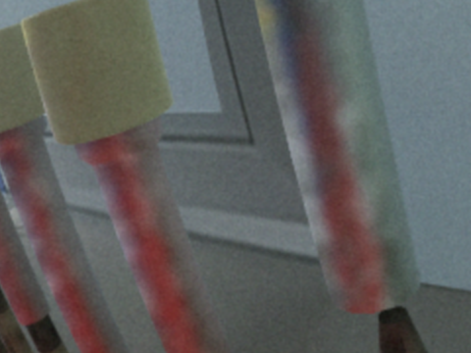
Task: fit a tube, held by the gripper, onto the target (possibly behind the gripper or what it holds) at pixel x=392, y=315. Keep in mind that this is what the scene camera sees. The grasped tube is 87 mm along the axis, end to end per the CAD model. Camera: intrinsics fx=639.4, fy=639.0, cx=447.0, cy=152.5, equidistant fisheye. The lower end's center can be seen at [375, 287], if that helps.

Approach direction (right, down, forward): [0.16, 0.93, 0.34]
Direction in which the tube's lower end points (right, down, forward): [0.16, 0.93, 0.33]
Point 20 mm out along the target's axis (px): [356, 169]
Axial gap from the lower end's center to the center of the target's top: 1.7 mm
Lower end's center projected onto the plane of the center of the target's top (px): [378, 298]
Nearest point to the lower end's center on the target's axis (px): [389, 303]

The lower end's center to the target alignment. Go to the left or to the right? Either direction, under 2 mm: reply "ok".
ok

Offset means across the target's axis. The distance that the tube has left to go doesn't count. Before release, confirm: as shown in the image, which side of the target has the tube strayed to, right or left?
Left

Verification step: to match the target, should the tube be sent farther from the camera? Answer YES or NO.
NO

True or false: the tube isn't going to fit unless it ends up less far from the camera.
True
